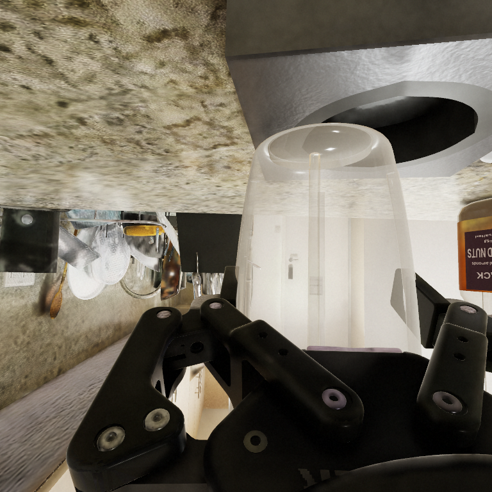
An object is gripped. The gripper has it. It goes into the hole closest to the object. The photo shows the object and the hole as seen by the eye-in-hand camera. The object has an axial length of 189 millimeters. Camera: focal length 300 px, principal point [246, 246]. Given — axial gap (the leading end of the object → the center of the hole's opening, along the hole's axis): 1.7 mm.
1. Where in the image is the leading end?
[318, 146]

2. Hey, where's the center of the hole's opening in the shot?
[381, 140]

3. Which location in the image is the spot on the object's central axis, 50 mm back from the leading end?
[318, 244]

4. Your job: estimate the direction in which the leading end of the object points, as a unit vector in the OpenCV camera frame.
[0.01, -1.00, 0.04]

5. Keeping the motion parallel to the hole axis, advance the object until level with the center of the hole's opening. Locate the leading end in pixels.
[318, 143]

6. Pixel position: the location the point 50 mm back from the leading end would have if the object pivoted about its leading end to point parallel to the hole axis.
[317, 243]

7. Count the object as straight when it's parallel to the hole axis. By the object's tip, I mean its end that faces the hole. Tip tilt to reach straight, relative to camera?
3° away from the camera.

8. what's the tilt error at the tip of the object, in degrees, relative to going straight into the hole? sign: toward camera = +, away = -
+3°

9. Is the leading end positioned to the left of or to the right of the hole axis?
left

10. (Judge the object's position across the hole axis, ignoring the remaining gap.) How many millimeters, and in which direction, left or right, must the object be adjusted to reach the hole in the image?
30.2 mm, right

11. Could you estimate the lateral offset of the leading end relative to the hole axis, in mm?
30.6 mm
